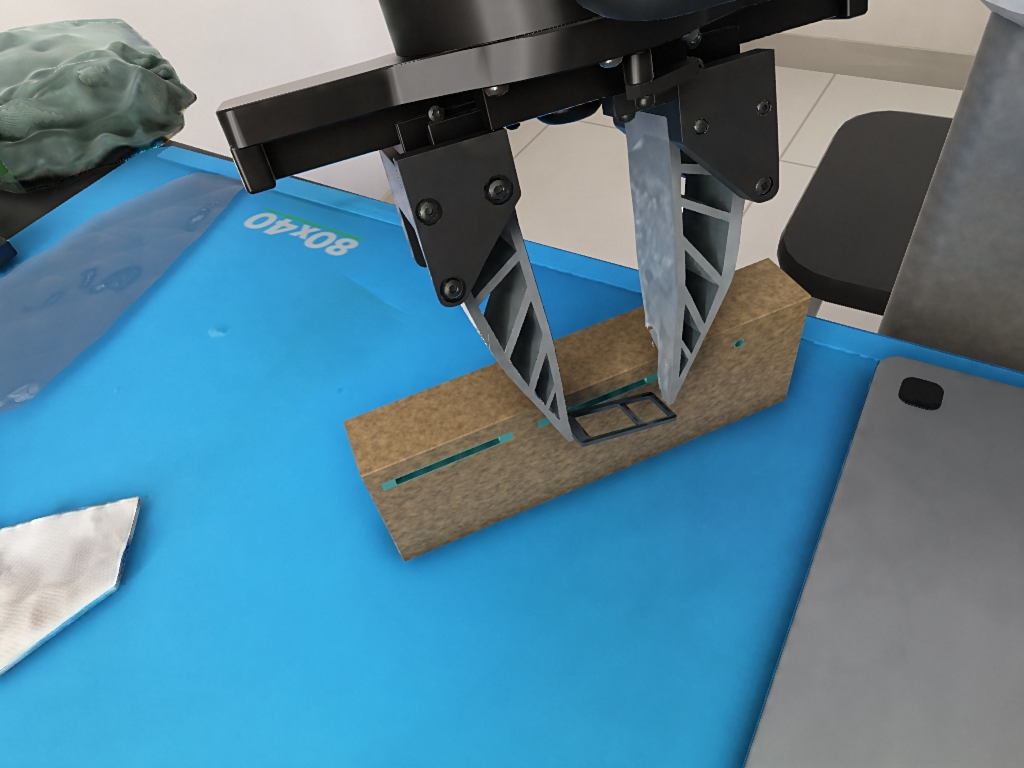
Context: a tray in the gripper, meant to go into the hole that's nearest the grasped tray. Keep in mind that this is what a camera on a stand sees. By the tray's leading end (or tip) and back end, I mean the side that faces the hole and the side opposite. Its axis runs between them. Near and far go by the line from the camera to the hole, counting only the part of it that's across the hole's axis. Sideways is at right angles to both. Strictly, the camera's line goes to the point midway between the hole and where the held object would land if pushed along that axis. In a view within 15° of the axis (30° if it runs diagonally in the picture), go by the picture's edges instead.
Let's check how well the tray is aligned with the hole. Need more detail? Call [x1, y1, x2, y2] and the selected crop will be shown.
[500, 330, 670, 500]
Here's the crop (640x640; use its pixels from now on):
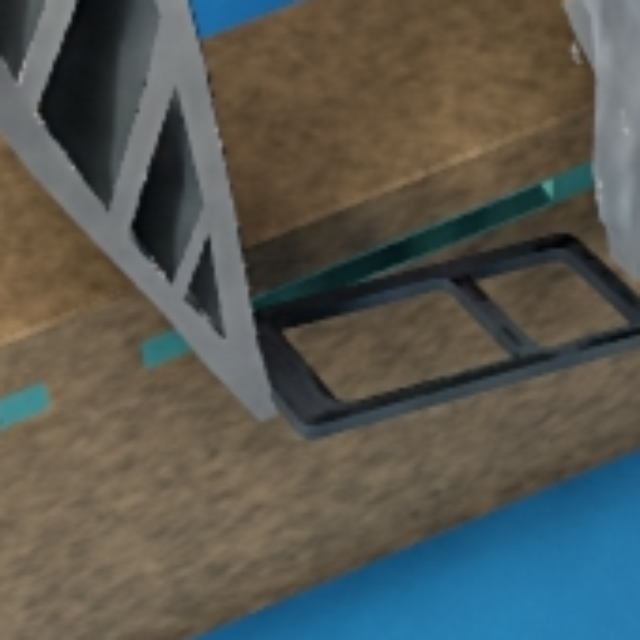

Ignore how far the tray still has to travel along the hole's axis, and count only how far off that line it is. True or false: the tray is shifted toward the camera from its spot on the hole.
True

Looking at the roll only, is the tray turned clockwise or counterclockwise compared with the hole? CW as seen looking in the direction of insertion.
clockwise

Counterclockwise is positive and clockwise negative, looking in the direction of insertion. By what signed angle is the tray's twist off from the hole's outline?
-11°

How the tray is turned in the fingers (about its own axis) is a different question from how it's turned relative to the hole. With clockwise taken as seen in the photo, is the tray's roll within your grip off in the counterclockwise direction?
No

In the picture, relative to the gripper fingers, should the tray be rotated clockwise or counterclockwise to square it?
It should be rotated counterclockwise.

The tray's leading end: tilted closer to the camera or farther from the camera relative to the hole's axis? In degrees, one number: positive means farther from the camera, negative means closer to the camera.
9

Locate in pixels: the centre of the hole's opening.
(373, 263)

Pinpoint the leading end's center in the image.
(397, 279)

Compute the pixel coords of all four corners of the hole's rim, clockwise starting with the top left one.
(188, 326), (552, 179), (552, 201), (191, 348)

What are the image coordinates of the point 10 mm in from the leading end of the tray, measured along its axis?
(457, 354)

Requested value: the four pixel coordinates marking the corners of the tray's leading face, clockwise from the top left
(218, 317), (570, 229), (568, 243), (218, 331)

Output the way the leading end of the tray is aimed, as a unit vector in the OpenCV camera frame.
[-0.35, -0.54, 0.77]

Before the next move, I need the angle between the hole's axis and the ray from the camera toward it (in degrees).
54

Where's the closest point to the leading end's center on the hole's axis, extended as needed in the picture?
(398, 300)
